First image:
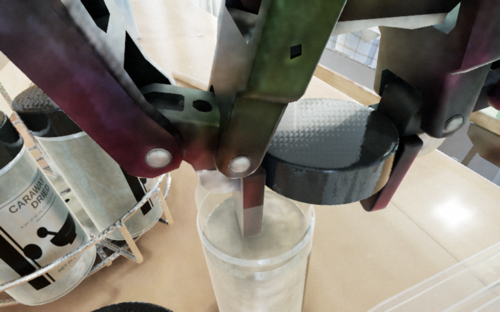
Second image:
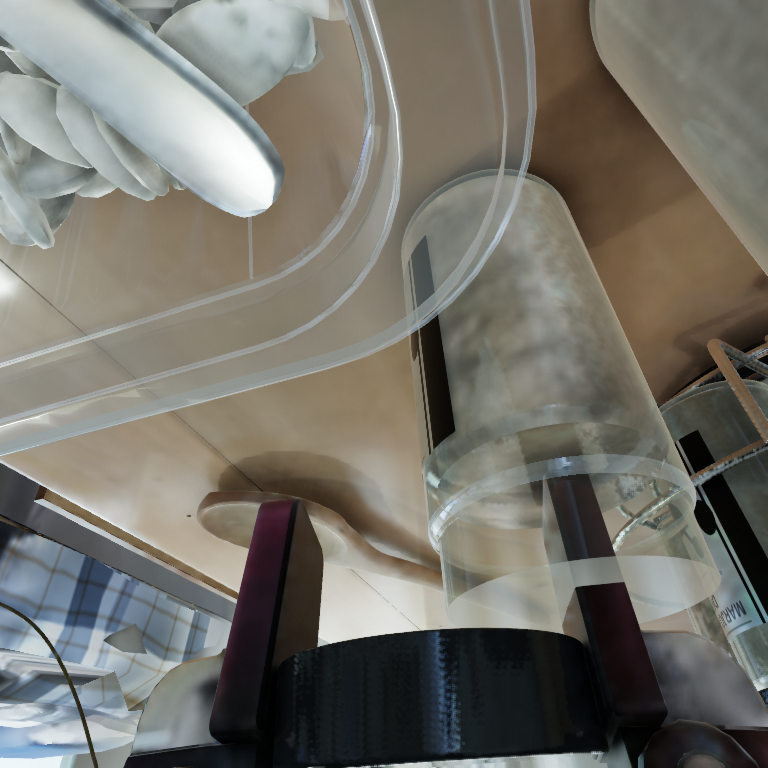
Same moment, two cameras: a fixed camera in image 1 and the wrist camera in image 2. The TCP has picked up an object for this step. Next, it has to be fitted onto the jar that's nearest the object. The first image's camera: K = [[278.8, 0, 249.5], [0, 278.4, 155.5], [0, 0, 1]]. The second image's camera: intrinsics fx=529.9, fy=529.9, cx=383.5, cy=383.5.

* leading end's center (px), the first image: [317, 158]
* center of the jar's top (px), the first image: [253, 186]
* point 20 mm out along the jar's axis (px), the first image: [249, 136]
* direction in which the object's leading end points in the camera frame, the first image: [0.07, 0.81, 0.58]
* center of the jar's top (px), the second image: [577, 605]
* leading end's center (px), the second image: [429, 661]
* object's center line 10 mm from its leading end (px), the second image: [437, 742]
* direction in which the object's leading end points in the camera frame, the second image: [-0.05, -0.80, 0.60]
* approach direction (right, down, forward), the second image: [-0.05, -0.78, 0.63]
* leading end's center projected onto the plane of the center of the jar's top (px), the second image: [426, 622]
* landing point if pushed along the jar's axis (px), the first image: [316, 170]
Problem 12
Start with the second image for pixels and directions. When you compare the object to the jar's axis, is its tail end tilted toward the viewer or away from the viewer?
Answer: away
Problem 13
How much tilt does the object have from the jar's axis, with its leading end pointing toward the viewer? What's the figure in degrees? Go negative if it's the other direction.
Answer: 2
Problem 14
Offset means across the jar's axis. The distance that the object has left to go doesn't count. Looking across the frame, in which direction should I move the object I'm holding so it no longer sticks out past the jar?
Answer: To the right.
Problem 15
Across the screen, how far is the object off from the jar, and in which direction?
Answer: 23.0 mm to the left
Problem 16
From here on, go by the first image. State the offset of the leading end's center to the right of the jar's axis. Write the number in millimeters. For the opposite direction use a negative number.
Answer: 21.2
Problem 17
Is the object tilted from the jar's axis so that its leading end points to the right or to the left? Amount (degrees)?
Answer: 0 deg
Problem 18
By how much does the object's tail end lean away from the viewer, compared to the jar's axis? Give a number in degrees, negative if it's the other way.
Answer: 2
